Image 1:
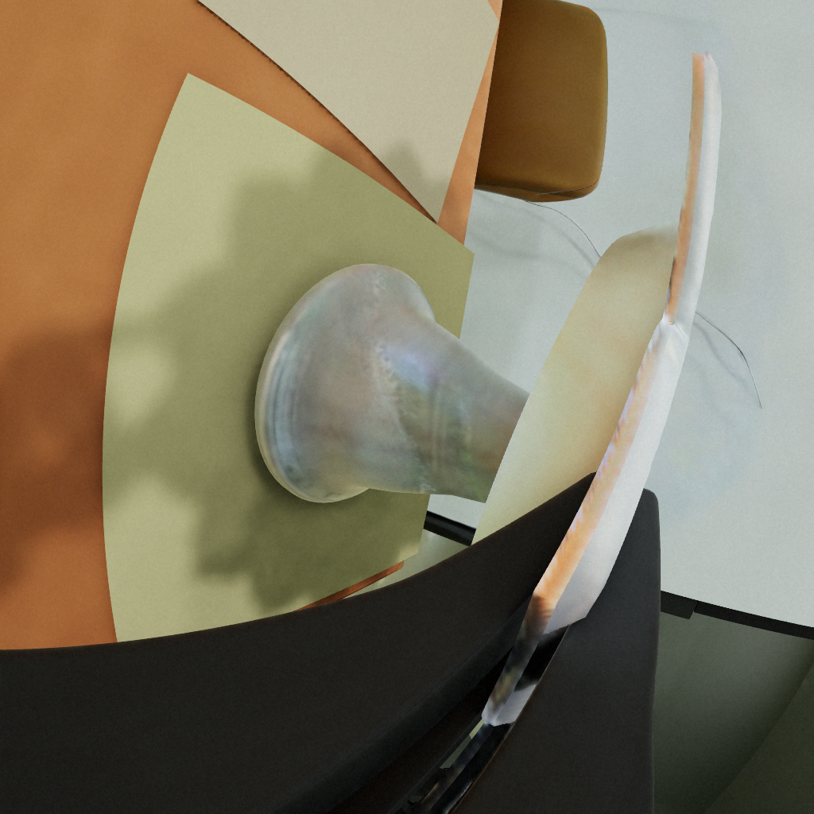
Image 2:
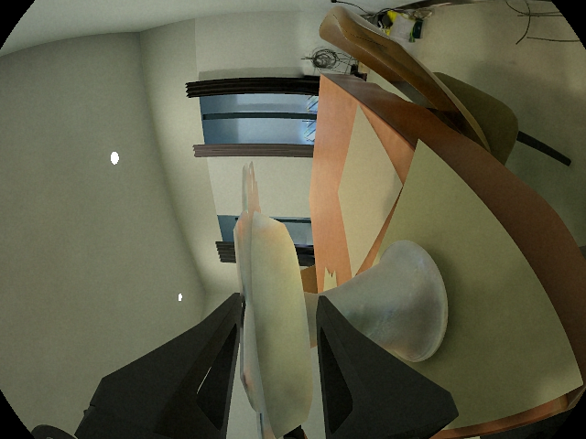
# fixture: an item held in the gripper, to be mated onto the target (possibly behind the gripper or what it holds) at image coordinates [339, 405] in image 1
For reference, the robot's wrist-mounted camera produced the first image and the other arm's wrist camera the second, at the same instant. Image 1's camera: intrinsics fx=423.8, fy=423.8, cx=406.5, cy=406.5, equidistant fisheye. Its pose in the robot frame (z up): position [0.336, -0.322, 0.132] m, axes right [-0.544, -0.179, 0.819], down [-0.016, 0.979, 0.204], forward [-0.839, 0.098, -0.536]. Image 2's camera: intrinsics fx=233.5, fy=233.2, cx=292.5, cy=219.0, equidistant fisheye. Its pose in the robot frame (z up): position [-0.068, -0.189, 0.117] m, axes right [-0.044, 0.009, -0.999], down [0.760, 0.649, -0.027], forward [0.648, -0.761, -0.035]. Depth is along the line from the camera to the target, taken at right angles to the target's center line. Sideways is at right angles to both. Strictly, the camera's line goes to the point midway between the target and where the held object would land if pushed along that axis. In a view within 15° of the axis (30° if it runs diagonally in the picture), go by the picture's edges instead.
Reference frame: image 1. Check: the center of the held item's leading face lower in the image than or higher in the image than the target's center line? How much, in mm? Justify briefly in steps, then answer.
Leading end at (357, 387), target at (339, 405)
Gap along the axis ≈ 12.4 mm
Pushed straight on, it lands at (341, 383)
Its miss has a component of 21.7 px up in the image
Scale that way ≈ 1.67 px/mm
Offset = 21.7 / 1.67 = 13.0 mm
=> 13.0 mm higher
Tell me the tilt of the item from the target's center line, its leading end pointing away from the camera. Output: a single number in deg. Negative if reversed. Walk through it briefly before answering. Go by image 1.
Leading end at (357, 387)
50 mm back along its center line: (427, 415)
If it were straight, that would be at (431, 404)
The difference has a component of 0.6 px toward the camera
At about 0.96 px/mm, that's 0.6 / 0.96 = 0.6 mm
Its rear end leans asin(0.6 / 50) = 1° that way, so its leading end points away from the camera
=> +1
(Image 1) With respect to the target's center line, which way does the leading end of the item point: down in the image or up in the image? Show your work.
Leading end at (357, 387)
50 mm back along its center line: (427, 415)
If it were straight, that would be at (431, 404)
The difference has a component of 11.6 px down in the image
At about 1.95 px/mm, that's 11.6 / 1.95 = 5.9 mm
Its rear end leans asin(5.9 / 50) = 7° that way, so its leading end points up in the image
=> up
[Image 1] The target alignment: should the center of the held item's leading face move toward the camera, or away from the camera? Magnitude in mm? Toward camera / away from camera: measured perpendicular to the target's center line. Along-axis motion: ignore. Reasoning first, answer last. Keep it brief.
Image 1: leading end at (357, 387), target at (339, 405)
Image 2: leading end at (407, 301), target at (420, 309)
Let g be the gap along the axis, d the offset away from image 1's camera, and s the offset downward in image 1
s ≈ -13.0 mm
In image 1 it looks 7.2 mm out along the axis: 0.75 g + 0.66 d + 0.02 s = 7.2
In image 2 it looks 14.1 mm out along the axis: 0.84 g - 0.52 d - 0.17 s = 14.1
Solving: g = 12.4 mm, d = -2.8 mm
=> 2.8 mm away
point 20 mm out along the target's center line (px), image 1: (364, 412)
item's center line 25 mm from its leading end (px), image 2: (389, 305)
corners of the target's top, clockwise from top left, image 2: (417, 137), (583, 385), (392, 433), (364, 280)
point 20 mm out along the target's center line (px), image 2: (405, 311)
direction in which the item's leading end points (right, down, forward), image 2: [0.99, -0.07, 0.11]
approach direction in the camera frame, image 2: [1.00, 0.03, 0.04]
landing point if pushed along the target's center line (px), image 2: (416, 300)
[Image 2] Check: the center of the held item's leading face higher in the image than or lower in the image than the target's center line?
higher
